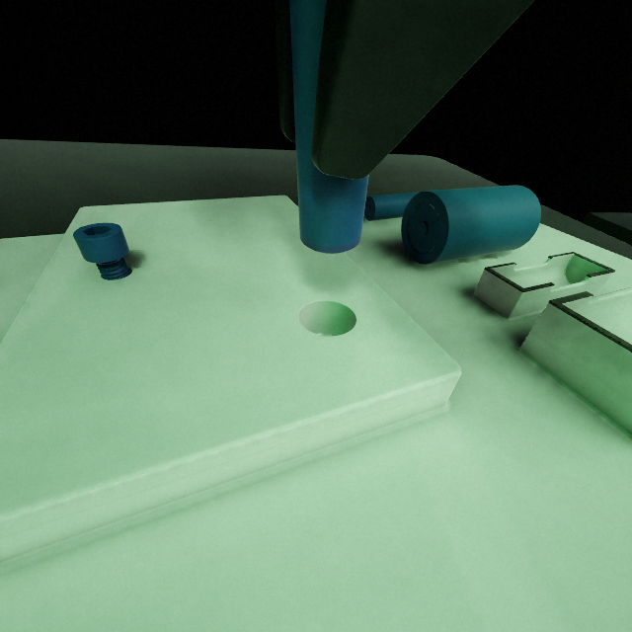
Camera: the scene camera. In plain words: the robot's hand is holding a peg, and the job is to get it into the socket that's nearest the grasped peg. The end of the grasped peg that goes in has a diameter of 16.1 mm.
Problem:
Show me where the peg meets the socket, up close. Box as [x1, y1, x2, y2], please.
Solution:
[120, 130, 400, 410]
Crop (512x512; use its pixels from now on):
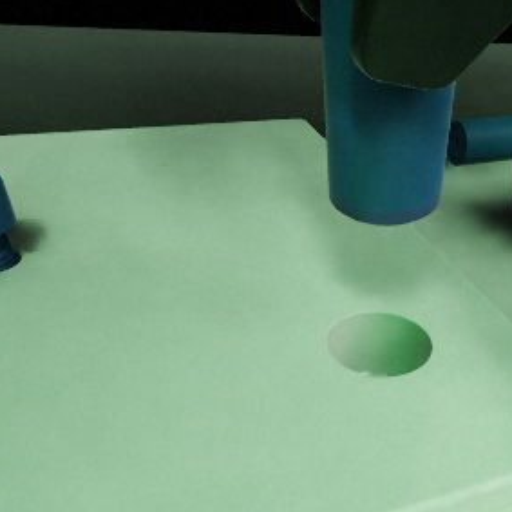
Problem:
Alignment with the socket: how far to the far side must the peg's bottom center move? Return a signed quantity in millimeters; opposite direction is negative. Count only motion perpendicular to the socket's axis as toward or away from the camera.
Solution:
-5.0
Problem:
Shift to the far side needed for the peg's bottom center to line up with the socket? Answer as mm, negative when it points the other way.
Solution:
-5.0
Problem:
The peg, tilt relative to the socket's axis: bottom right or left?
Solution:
Right
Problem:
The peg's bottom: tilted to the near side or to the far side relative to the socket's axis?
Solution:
Far side
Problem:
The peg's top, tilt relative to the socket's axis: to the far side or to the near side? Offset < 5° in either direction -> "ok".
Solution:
Near side
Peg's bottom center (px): x=384, y=195
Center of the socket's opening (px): x=379, y=341
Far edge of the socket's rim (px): x=381, y=311
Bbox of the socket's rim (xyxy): [327, 311, 431, 375]
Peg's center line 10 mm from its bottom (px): x=387, y=128
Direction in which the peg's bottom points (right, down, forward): [-0.01, 0.69, 0.72]
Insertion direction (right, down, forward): [-0.05, 0.79, 0.61]
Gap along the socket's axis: 22.4 mm
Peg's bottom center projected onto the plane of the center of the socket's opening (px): x=373, y=322
